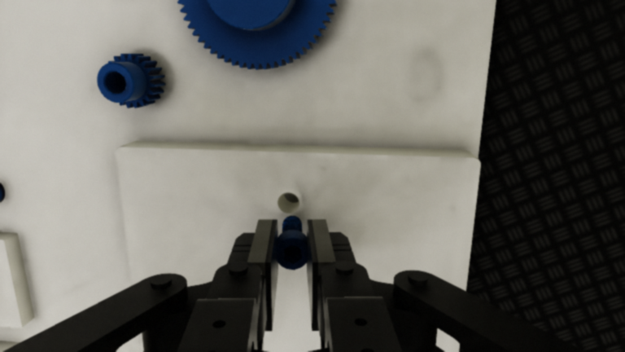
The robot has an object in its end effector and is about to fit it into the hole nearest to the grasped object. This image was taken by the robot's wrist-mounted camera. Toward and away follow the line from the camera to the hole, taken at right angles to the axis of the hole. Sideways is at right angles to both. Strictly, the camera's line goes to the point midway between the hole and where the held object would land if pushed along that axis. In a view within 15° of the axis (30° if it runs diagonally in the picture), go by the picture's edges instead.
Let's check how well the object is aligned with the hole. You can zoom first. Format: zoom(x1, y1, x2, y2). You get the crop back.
zoom(250, 170, 350, 270)
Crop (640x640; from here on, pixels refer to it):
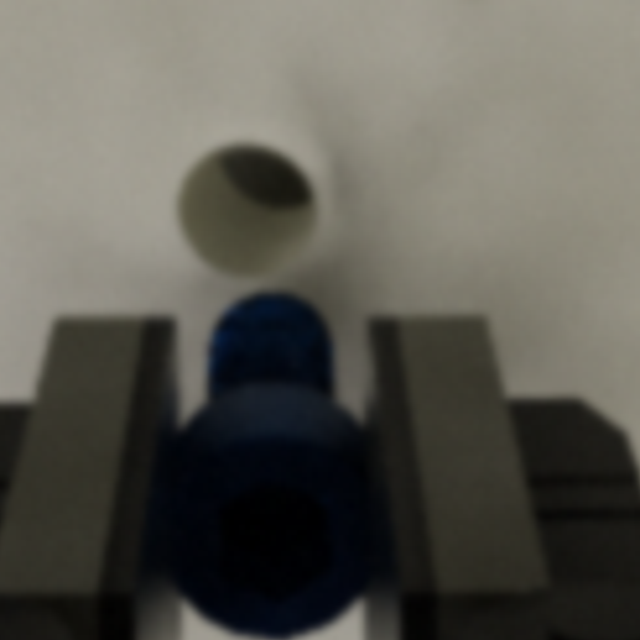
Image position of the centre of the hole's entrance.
(247, 211)
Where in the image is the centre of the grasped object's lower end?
(270, 346)
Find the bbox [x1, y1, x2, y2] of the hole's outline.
[180, 146, 315, 276]
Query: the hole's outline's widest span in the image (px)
138 px
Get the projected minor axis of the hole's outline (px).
127 px
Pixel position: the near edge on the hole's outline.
(274, 152)
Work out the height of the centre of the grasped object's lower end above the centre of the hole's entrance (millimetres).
4 mm
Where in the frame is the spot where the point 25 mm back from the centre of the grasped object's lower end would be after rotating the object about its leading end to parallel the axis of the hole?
(197, 517)
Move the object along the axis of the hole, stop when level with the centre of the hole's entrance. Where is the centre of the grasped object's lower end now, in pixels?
(279, 324)
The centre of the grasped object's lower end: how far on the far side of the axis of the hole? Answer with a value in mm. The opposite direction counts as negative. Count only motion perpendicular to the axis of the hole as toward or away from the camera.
6
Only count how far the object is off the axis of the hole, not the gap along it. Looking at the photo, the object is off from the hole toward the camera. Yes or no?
No
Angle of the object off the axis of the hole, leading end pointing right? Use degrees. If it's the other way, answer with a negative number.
-9
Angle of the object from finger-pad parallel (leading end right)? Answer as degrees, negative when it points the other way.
-1
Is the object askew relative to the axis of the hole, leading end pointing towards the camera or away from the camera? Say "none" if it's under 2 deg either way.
away
